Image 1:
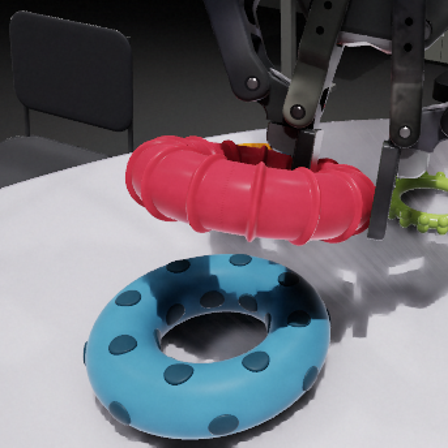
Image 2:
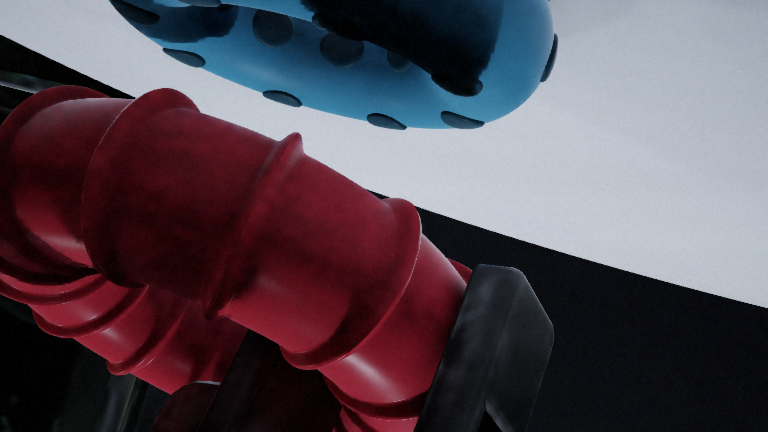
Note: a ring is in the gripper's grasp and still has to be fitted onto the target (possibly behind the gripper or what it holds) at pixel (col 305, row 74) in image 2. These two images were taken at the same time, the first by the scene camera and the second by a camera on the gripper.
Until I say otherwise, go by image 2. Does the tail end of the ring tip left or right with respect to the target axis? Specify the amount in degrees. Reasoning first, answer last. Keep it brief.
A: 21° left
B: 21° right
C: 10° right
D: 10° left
Leading end at [266, 233]
20 mm back along its center line: [216, 329]
If it were straight, that would be at [235, 340]
The difference has a component of 20.8 px left
At about 5.74 px/mm, that's 20.8 / 5.74 = 3.6 mm
Its tail end leans asin(3.6 / 20) = 10° that way, so its leading end points right
Answer: D

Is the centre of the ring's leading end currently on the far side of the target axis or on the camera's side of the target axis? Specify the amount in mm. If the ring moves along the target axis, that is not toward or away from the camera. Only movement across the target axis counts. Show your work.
Image 2: leading end at [266, 233], target at [305, 74]
Image 1: leading end at [253, 220], target at [213, 307]
Let g be the gap along the axis, d the offset away from image 2's camera, and s the offset to the right in image 2
s ≈ 1.0 mm
In image 2 it looks 29.6 mm out along the axis: 0.97 g + 0.24 d = 29.6
In image 1 it looks 17.8 mm across the axis (right is positive): -0.87 d + 0.49 s = 17.8
Solving: g = 35.4 mm, d = -19.9 mm
Answer: camera's side, 19.9 mm

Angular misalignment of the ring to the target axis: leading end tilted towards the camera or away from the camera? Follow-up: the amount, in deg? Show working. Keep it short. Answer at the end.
If it were straight, the ring would be seen about 87° from end-on
It's seen about 68° from end-on
Its tail end leans 87 - 68 = 19° towards the camera, so its leading end points away from the camera
Answer: away, 19°
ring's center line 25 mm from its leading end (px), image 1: [263, 160]
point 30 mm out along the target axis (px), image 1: [208, 247]
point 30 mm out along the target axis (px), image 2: [266, 211]
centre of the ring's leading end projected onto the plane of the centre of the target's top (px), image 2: [317, 51]
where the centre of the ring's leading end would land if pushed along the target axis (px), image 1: [255, 288]
